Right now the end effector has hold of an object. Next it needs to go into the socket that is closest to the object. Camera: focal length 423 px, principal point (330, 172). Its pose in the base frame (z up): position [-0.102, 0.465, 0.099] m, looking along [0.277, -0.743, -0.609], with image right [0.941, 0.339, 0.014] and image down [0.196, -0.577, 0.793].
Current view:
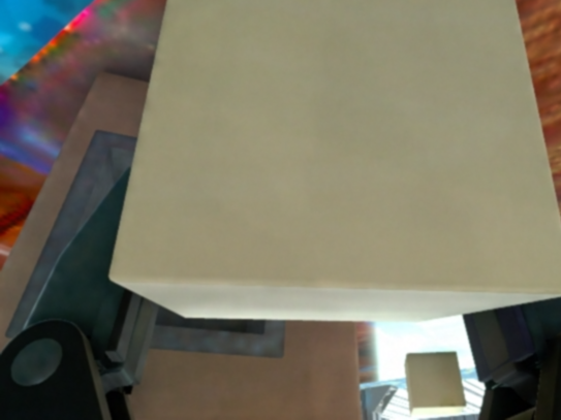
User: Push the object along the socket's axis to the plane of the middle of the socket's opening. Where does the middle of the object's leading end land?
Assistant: (276, 264)
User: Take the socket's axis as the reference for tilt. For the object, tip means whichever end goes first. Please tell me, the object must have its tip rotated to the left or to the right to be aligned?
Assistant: To the left.
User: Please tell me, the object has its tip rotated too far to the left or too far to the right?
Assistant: Too far to the right.
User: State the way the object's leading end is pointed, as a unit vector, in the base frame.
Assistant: [0.17, -0.95, -0.25]
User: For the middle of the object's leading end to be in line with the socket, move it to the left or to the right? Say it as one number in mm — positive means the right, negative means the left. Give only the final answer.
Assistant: -33.4
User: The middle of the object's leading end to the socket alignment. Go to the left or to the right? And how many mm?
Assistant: 33.4 mm left
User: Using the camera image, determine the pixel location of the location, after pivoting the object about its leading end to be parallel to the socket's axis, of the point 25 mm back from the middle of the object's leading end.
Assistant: (341, 154)
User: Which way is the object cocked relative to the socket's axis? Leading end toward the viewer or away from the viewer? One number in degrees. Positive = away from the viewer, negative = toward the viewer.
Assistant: +16
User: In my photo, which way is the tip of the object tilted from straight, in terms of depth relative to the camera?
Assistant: Away from the camera
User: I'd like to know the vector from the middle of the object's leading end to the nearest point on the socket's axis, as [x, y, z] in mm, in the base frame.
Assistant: [-32.8, 0.0, -6.3]
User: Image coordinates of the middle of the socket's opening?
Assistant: (182, 234)
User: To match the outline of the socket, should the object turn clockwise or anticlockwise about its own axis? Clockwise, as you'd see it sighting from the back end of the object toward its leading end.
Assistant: clockwise
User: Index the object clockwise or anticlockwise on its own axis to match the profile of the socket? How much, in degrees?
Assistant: 2 degrees clockwise
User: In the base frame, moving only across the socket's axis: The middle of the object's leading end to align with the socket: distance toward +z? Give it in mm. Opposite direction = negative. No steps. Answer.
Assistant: -6.3
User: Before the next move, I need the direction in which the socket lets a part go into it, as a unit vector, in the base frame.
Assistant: [0.00, -1.00, 0.00]
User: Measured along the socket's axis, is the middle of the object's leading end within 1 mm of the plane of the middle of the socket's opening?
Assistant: no
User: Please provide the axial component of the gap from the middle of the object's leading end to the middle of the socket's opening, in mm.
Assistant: 38.0
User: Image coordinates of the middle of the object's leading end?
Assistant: (309, 208)
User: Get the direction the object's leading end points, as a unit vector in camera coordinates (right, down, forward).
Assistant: [-0.17, 0.38, 0.91]
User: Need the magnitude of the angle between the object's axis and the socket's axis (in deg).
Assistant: 18
